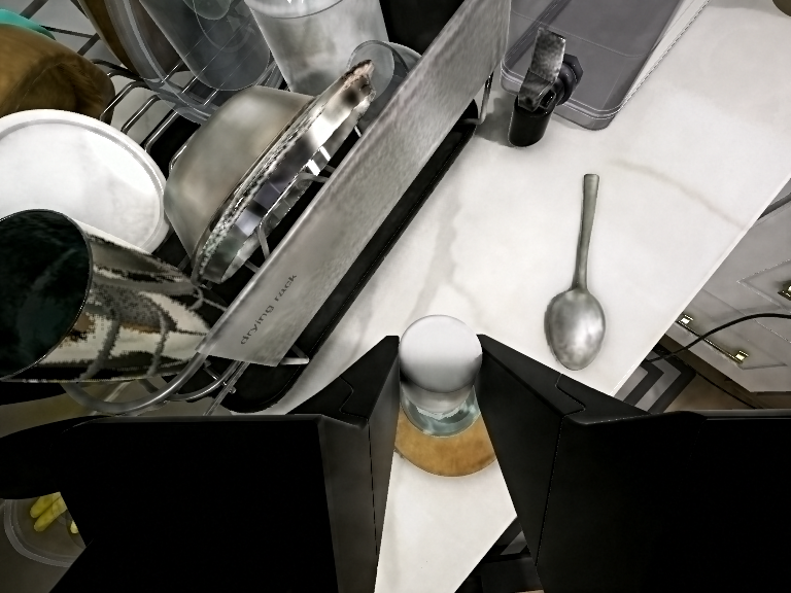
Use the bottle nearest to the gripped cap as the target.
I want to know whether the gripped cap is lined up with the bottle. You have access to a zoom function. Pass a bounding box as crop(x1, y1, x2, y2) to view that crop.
crop(380, 300, 530, 450)
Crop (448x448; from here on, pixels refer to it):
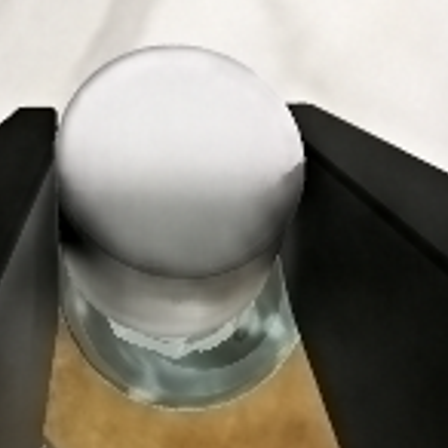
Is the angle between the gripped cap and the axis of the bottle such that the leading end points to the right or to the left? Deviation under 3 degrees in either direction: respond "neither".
left
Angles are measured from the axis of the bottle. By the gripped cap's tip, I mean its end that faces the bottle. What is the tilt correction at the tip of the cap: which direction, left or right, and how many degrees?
Right, 7°
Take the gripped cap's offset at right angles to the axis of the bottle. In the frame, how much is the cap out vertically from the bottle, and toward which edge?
4.6 mm, toward the top edge
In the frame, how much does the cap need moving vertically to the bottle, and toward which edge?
4.6 mm, toward the bottom edge
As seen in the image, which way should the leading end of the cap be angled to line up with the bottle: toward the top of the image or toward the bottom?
top
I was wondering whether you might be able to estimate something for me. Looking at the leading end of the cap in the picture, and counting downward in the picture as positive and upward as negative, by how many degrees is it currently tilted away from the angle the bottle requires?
+16°
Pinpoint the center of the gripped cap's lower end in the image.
x=166, y=228
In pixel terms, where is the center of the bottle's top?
x=168, y=273
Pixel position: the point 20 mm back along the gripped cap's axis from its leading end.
x=178, y=154
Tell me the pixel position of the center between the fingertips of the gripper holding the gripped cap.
x=145, y=153
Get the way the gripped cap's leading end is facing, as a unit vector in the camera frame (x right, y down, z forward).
[0.05, 0.53, 0.85]
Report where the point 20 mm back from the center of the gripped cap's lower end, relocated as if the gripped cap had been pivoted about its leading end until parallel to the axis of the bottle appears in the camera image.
x=153, y=216
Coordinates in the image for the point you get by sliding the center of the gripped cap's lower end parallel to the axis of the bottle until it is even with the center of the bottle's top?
x=170, y=232
